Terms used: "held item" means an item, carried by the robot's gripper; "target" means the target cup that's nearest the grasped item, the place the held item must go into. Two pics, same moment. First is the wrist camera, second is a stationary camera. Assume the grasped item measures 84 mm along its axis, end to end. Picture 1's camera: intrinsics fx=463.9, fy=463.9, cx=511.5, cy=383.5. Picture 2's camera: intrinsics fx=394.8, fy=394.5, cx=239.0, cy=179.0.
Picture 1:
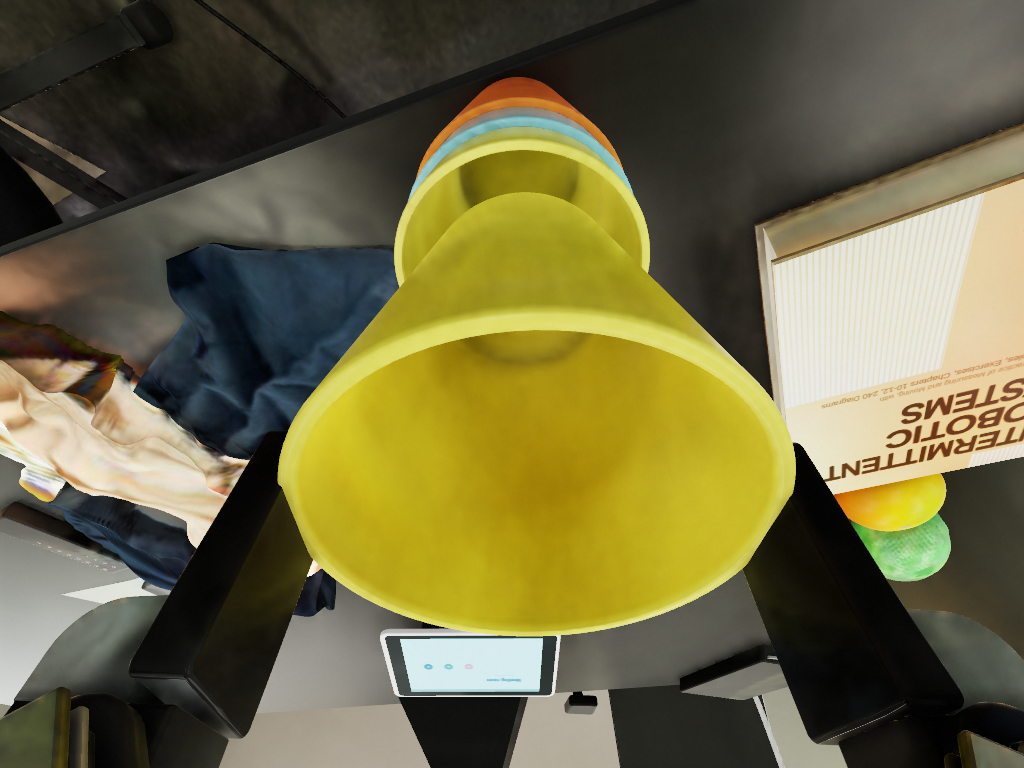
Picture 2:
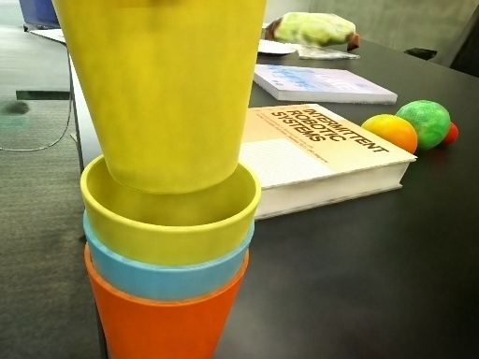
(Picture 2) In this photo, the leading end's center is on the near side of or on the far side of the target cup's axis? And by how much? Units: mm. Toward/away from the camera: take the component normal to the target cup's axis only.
far side, 0.5 mm
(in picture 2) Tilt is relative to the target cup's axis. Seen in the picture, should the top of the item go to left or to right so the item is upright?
right
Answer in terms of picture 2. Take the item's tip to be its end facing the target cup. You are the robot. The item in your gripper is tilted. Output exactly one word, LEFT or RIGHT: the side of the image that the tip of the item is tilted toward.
RIGHT
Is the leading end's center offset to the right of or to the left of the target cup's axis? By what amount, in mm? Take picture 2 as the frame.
left, 0.4 mm
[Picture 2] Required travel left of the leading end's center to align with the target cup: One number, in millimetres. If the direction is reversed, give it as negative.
-0.4
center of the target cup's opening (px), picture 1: (521, 275)
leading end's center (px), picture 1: (523, 286)
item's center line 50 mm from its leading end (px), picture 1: (527, 392)
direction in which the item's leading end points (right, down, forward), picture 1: [0.00, -0.62, 0.78]
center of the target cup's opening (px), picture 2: (174, 177)
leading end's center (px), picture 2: (174, 163)
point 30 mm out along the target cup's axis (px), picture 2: (178, 113)
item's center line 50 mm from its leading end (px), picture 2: (166, 46)
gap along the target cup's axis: 6.7 mm
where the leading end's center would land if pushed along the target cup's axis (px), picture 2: (173, 176)
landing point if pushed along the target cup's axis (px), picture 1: (523, 274)
